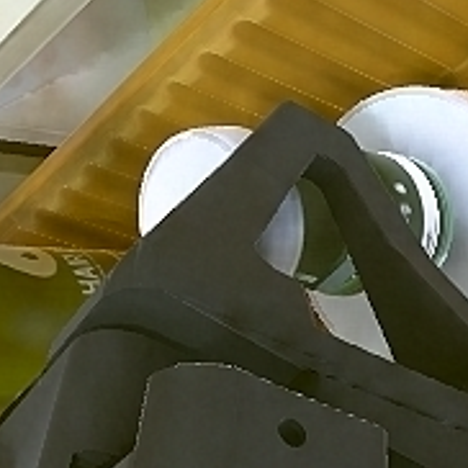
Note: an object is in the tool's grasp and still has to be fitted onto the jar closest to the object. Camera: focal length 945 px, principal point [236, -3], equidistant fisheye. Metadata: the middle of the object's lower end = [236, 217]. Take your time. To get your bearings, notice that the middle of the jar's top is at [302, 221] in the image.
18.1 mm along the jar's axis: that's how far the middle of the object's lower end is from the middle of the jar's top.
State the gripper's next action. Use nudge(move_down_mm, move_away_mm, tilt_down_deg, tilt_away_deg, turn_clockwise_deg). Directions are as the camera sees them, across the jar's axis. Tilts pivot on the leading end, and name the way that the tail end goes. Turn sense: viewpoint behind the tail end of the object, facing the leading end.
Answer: nudge(0.0, 1.6, -8, 3, 0)

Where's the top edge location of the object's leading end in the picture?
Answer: [233, 125]

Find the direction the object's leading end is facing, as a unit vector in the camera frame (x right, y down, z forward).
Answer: [0.72, 0.07, 0.69]

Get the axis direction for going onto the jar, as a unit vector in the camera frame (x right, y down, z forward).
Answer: [0.75, 0.20, 0.63]

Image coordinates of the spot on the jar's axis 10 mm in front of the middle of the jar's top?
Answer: [263, 219]

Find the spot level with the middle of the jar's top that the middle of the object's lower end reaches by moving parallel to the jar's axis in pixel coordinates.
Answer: [309, 221]

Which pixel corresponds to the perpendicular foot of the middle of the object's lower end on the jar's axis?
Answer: [230, 217]
